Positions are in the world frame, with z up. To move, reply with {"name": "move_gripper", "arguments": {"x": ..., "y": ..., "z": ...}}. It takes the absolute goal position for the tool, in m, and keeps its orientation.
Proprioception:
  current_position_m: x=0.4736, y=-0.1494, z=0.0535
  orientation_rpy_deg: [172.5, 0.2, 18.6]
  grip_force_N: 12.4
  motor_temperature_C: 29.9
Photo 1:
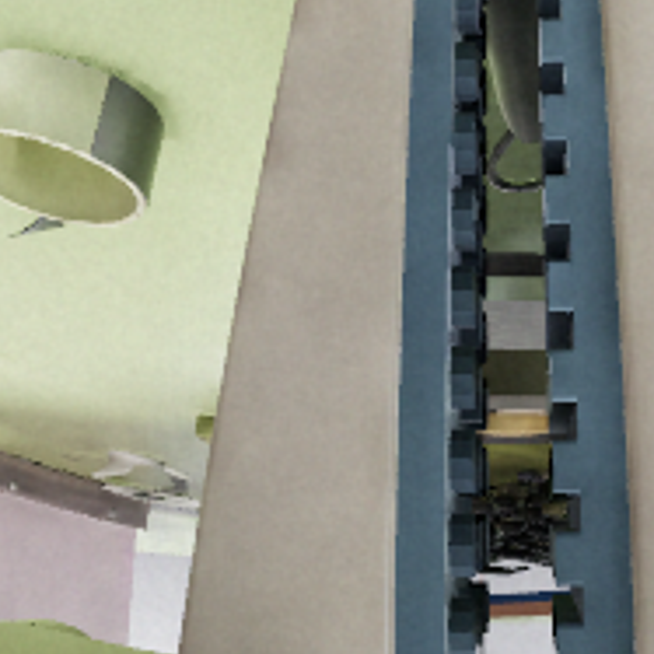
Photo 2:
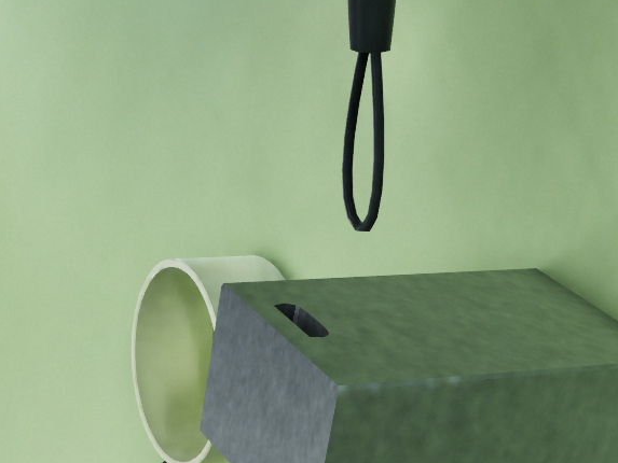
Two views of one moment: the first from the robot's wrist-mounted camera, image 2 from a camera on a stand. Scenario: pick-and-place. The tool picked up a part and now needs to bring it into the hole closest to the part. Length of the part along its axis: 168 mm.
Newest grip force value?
12.4 N
